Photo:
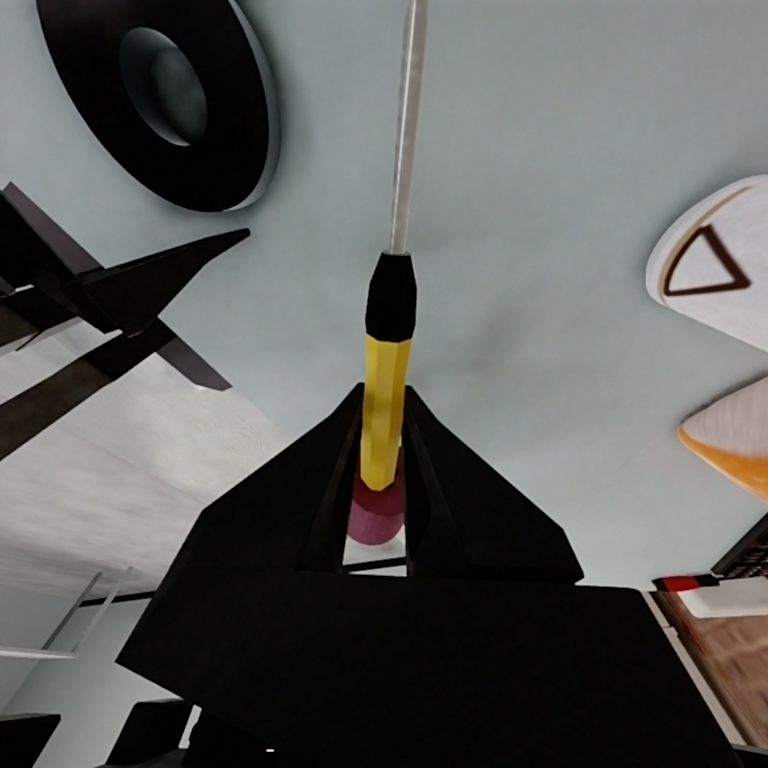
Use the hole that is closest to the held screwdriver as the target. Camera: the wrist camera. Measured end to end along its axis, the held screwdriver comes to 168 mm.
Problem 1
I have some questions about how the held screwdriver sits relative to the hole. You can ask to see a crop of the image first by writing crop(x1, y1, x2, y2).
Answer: crop(300, 400, 460, 560)
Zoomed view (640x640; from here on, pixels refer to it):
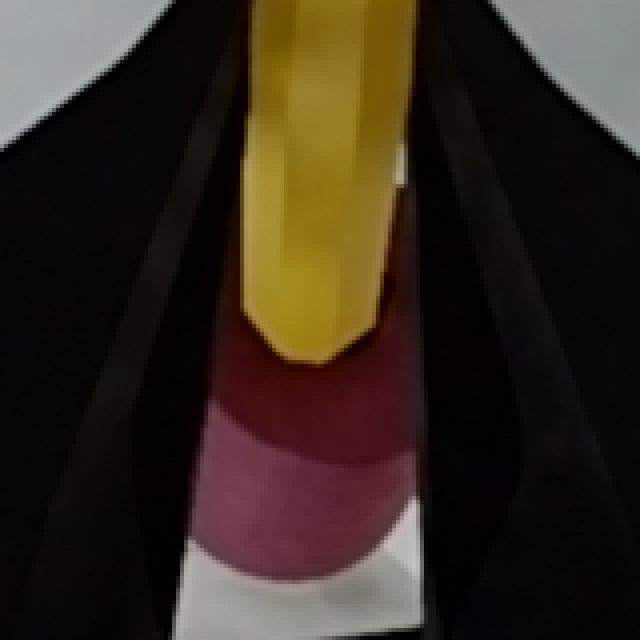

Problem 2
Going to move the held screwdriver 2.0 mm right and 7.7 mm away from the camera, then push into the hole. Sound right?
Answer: Not yet. Tilt the held screwdriver's back end 8° right, pivoting on its leading end. Then make that move, and slide it straight in.
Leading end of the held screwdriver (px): [309, 324]
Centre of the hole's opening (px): [334, 292]
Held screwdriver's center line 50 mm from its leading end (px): [328, 89]
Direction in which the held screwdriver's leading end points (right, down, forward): [-0.06, 0.78, 0.62]
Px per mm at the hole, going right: 6.6
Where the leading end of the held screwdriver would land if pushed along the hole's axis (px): [307, 330]
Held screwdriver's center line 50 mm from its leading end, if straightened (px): [387, 99]
